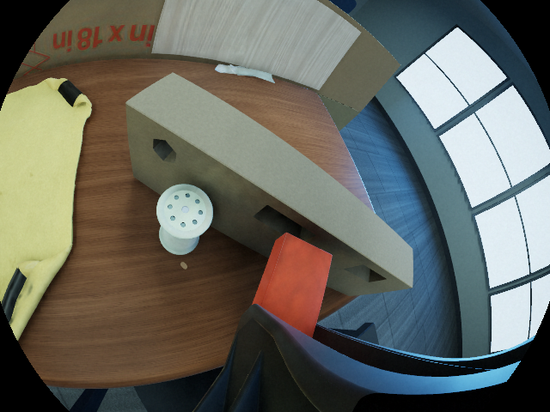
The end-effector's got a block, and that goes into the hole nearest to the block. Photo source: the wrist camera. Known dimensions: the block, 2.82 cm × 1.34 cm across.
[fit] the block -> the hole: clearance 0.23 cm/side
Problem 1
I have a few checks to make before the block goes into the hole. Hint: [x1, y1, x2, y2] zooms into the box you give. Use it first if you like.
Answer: [200, 150, 400, 350]
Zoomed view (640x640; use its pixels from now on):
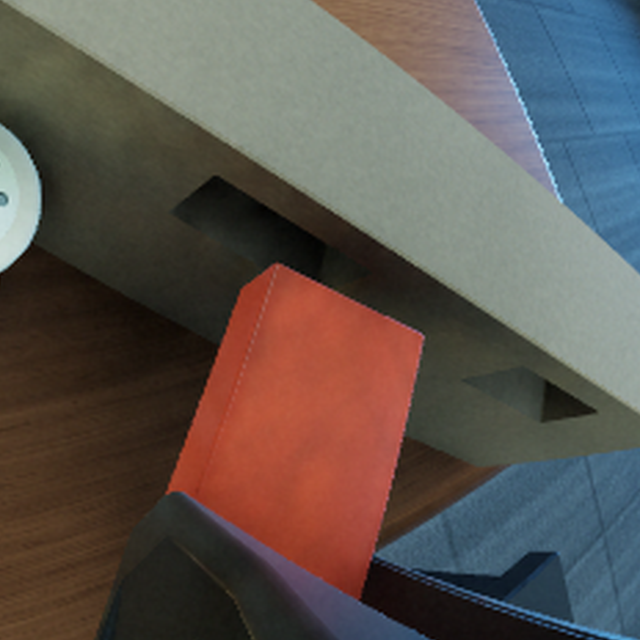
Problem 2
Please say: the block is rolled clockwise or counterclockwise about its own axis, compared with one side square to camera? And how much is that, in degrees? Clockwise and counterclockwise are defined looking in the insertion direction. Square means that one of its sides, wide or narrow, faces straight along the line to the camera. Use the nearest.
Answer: Clockwise, 25°
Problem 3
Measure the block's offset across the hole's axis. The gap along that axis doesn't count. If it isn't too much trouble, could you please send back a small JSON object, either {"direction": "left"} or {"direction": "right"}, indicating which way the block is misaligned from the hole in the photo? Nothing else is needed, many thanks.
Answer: {"direction": "right"}
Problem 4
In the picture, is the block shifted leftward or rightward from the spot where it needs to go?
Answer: It's shifted rightward.
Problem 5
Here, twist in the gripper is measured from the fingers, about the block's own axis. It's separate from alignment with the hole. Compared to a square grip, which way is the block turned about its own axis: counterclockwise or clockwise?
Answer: Counterclockwise
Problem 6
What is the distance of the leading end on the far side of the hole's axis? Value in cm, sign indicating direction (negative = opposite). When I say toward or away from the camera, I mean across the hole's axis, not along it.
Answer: -0.13
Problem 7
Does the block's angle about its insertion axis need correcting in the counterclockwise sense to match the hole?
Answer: No.
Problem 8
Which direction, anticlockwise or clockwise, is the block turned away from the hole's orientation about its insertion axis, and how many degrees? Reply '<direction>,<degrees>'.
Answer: anticlockwise,8
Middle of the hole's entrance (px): (269, 242)
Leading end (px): (333, 311)
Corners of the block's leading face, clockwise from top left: (241, 287), (276, 260), (425, 334), (379, 352)
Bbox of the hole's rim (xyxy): [168, 174, 374, 297]
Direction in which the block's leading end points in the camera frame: [0.31, -0.77, 0.56]
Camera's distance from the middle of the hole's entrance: 11.0 cm
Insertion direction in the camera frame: [0.30, -0.77, 0.56]
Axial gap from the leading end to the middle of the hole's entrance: 0.97 cm
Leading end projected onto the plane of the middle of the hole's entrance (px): (346, 261)
